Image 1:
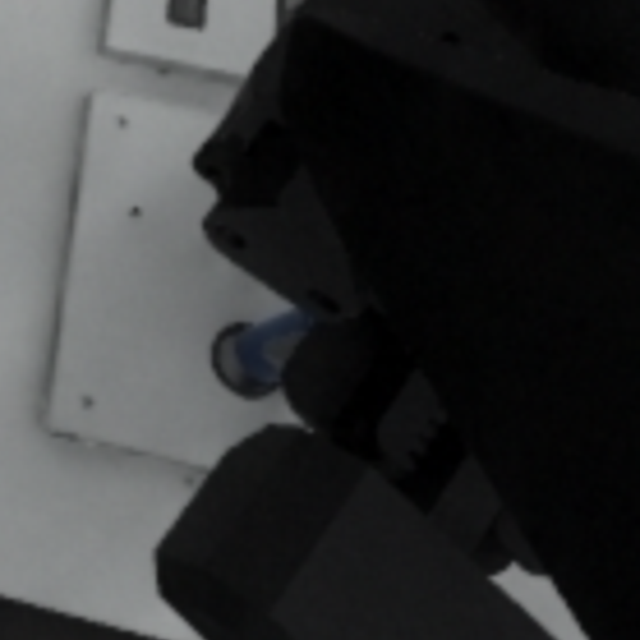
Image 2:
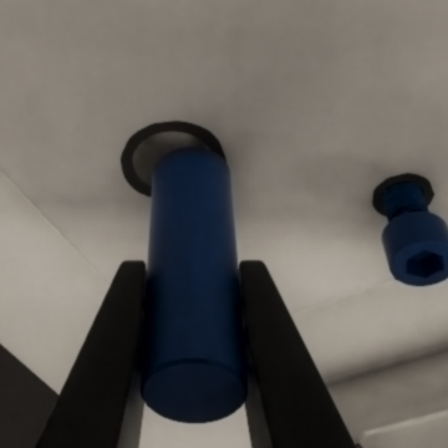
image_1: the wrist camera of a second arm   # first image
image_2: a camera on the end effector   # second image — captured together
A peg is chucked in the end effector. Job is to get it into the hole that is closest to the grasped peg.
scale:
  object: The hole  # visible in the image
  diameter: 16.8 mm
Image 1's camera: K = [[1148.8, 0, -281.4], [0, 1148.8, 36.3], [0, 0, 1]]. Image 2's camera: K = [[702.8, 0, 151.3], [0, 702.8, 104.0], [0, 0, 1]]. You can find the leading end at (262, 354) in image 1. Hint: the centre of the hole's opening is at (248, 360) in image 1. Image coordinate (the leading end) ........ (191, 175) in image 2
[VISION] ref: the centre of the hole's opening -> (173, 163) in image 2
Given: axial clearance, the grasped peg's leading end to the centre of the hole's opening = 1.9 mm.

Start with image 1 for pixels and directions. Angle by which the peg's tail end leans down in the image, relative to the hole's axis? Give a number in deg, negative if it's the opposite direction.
-1

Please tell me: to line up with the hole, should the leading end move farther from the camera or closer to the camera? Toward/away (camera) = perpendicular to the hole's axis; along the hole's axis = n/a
Closer

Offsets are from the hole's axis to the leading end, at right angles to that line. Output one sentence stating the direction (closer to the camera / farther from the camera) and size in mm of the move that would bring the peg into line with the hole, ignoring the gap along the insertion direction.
Move it 4.1 mm closer to the camera.
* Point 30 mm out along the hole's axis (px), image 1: (290, 345)
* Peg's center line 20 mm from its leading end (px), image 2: (192, 246)
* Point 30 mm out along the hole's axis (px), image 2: (169, 275)
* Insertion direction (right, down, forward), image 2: [0.05, -0.58, 0.81]
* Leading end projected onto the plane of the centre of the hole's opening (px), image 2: (191, 169)
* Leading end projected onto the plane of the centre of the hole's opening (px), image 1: (259, 355)
